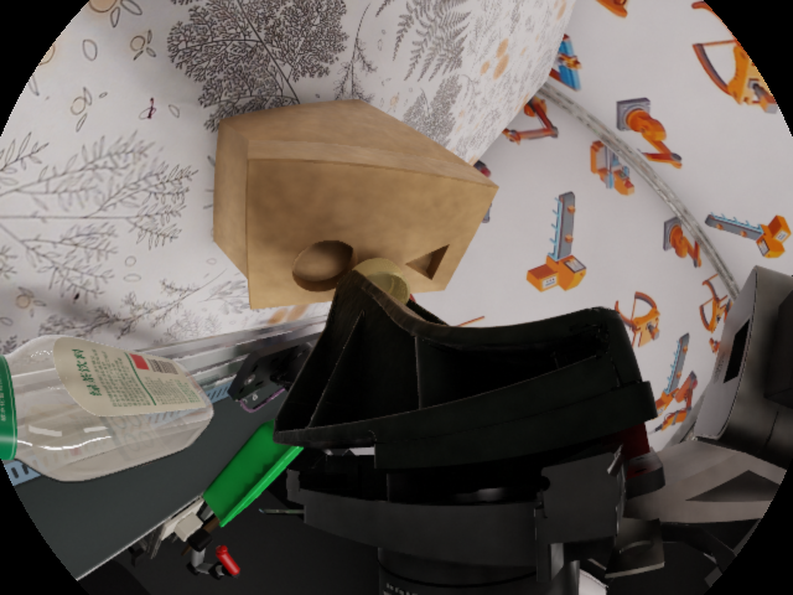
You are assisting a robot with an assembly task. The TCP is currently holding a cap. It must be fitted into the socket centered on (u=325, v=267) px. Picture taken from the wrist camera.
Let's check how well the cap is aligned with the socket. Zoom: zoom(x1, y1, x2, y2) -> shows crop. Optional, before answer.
zoom(220, 120, 480, 380)
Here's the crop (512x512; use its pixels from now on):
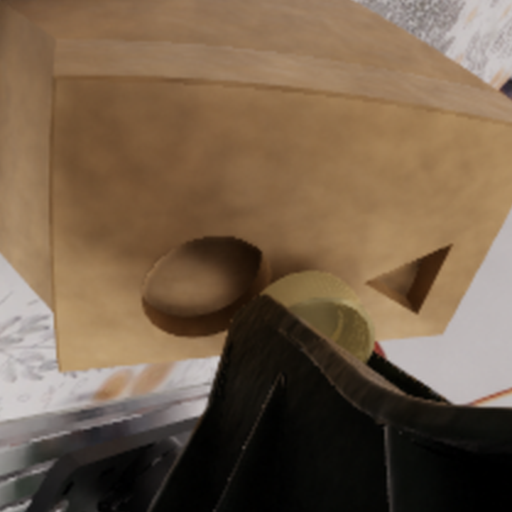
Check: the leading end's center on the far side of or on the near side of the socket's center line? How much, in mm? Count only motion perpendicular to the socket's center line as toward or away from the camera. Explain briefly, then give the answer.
Leading end at (301,318), socket at (207,290)
Gap along the axis ≈ 4.9 mm
Pushed straight in, it lands at (295,305)
Its miss has a component of 48.9 px to the far side
Scale that way ≈ 2.76 px/mm
Offset = 48.9 / 2.76 = 17.7 mm
=> 17.7 mm to the far side
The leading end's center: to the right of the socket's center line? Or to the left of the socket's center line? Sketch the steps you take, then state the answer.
Leading end at (301,318), socket at (207,290)
Gap along the axis ≈ 4.9 mm
Pushed straight in, it lands at (295,305)
Its miss has a component of 74.8 px right
Scale that way ≈ 4.0 px/mm
Offset = 74.8 / 4.0 = 18.7 mm
=> right
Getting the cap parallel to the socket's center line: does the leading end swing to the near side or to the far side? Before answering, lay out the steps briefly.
If it were straight, the cap would be seen about 50° from end-on
It's seen about 38° from end-on
Its back end leans 50 - 38 = 12° to the near side, so its leading end points to the far side
=> near side
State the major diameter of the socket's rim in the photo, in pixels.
133
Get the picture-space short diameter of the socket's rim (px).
96
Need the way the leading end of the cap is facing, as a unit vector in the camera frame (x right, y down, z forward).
[-0.32, -0.60, 0.73]
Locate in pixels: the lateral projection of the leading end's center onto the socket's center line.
(212,304)
